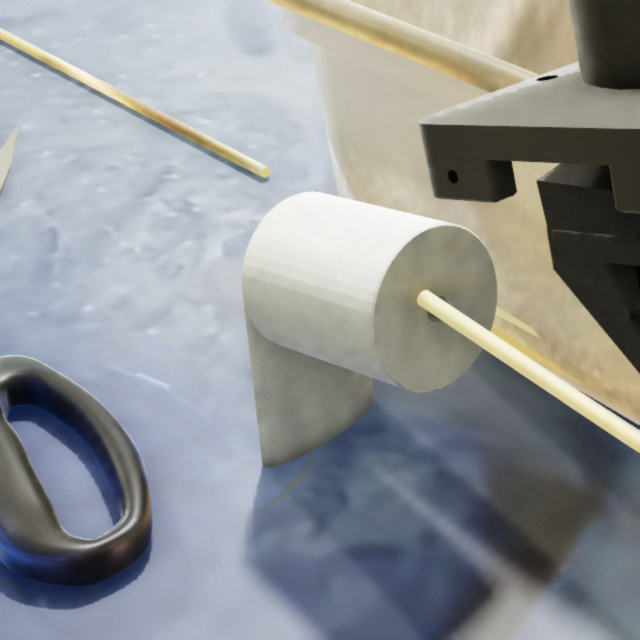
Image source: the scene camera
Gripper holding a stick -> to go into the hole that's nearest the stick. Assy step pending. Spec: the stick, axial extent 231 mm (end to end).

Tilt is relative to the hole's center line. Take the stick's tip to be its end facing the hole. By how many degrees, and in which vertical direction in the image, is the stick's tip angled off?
14° up
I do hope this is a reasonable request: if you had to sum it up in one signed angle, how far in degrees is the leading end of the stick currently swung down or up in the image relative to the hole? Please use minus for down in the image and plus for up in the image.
+14°
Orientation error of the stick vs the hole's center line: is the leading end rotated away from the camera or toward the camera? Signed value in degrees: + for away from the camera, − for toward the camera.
-8
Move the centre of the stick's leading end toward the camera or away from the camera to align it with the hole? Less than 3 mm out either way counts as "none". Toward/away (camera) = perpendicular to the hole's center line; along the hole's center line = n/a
away
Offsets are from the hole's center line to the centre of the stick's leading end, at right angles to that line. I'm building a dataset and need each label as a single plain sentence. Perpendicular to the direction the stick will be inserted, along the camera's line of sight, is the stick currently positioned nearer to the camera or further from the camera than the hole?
It is positioned nearer to the camera.
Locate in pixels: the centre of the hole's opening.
[437, 308]
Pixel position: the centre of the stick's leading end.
[423, 297]
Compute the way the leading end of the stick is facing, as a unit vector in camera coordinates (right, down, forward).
[-0.64, -0.45, 0.63]
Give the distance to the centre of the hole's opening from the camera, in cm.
39.4 cm
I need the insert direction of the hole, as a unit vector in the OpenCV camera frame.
[-0.63, -0.21, 0.75]
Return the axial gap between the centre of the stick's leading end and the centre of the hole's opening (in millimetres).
1 mm
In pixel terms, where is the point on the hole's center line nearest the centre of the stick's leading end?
[441, 310]
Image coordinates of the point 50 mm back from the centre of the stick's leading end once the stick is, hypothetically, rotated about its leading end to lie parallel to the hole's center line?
[587, 344]
